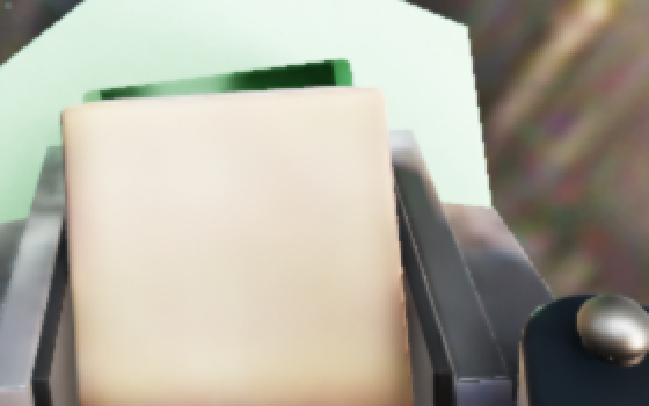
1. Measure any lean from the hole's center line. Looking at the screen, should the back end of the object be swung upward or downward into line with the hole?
downward
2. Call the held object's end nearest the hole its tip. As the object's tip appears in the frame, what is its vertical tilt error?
Tip tilted down
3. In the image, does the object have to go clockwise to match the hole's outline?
No.
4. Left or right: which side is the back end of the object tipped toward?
Left
